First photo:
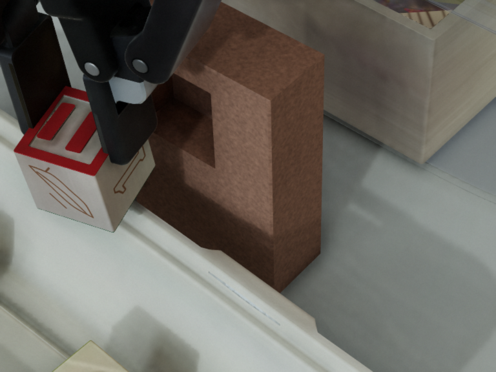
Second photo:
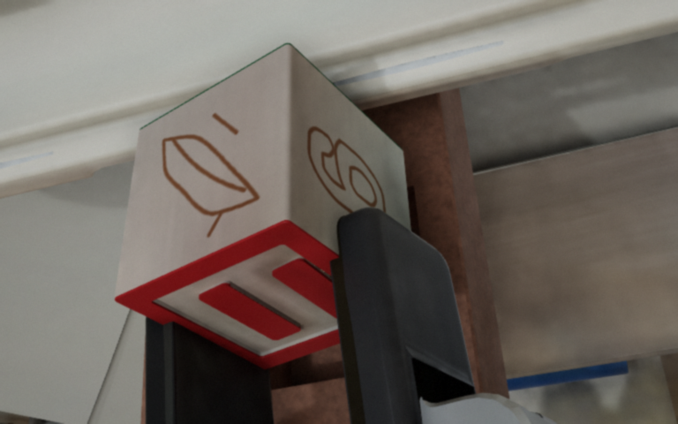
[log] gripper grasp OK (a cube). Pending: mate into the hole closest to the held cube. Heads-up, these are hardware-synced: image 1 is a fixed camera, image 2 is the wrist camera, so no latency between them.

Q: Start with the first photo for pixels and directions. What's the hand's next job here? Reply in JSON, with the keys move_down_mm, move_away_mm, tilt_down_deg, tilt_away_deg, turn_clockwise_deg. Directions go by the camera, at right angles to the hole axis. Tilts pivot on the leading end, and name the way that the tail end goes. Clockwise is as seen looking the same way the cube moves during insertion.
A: {"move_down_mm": 9.7, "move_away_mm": -0.9, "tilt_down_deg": -16, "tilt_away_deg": 3, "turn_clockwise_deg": 2}
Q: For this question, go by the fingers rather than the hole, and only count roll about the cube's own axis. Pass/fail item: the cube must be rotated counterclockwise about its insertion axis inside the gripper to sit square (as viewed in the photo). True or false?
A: True
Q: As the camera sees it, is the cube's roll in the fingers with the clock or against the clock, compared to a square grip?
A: with the clock
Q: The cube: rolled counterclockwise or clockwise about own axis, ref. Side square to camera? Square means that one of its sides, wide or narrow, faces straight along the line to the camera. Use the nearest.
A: Counterclockwise
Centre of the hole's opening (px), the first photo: (173, 109)
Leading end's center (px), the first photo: (108, 125)
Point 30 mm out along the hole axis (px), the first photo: (112, 160)
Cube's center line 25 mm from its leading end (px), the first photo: (71, 181)
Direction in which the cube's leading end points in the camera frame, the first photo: [0.42, -0.75, 0.52]
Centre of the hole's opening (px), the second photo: (335, 287)
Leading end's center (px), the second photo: (332, 260)
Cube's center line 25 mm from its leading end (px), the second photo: (225, 185)
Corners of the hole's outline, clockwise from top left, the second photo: (250, 224), (413, 185), (435, 361), (253, 393)
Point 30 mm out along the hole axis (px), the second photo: (264, 223)
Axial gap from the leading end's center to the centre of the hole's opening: 22.5 mm
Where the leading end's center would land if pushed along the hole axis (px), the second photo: (378, 304)
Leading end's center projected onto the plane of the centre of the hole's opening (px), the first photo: (154, 88)
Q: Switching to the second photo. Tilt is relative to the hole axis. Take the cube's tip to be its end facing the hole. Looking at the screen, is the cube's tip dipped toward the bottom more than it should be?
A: Yes
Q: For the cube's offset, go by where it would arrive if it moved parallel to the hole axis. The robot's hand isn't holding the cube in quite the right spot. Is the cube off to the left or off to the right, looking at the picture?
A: It's off to the right.
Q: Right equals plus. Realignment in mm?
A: -8.6 mm
